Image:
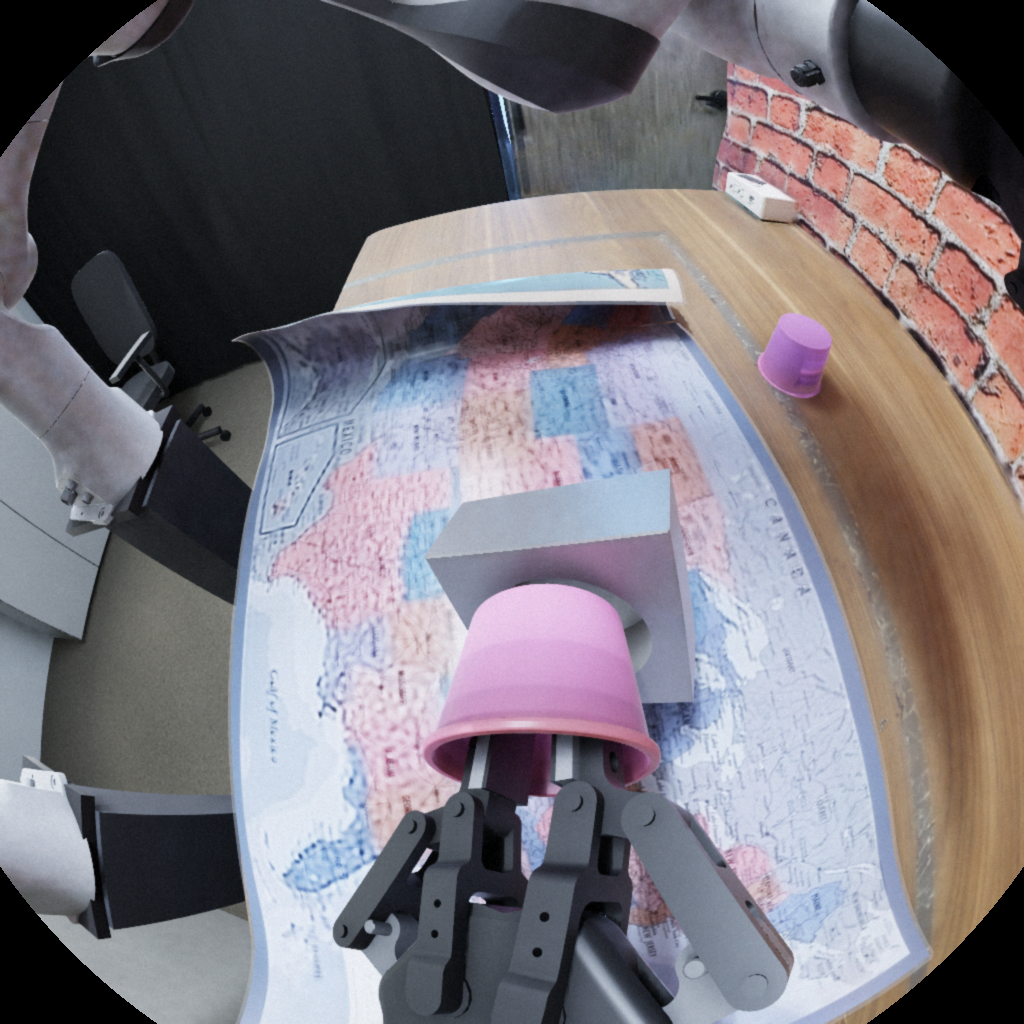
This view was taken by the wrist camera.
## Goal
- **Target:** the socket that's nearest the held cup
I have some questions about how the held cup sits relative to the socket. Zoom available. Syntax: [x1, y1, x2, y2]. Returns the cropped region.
[360, 420, 790, 850]
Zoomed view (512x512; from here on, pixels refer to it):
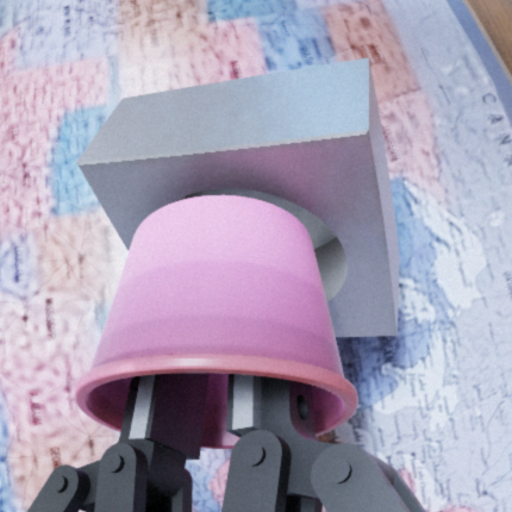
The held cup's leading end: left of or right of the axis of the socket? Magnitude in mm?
8.7 mm left
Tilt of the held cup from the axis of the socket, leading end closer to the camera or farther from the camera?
closer
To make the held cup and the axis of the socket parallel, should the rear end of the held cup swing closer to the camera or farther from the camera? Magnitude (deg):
2° closer
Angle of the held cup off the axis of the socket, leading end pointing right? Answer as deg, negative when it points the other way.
-13
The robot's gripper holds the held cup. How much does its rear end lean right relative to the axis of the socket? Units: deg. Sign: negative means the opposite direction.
13
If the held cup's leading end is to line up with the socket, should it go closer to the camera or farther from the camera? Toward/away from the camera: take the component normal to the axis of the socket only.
farther
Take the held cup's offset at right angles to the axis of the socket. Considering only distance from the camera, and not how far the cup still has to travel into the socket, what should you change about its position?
Move it farther from the camera
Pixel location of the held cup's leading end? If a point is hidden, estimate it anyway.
(222, 253)
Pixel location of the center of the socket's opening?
(247, 261)
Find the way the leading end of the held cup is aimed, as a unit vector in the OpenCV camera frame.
[0.08, -0.63, 0.78]
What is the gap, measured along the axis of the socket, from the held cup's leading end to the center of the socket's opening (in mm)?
7.2
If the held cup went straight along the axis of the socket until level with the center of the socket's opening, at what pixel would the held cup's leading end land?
(227, 236)
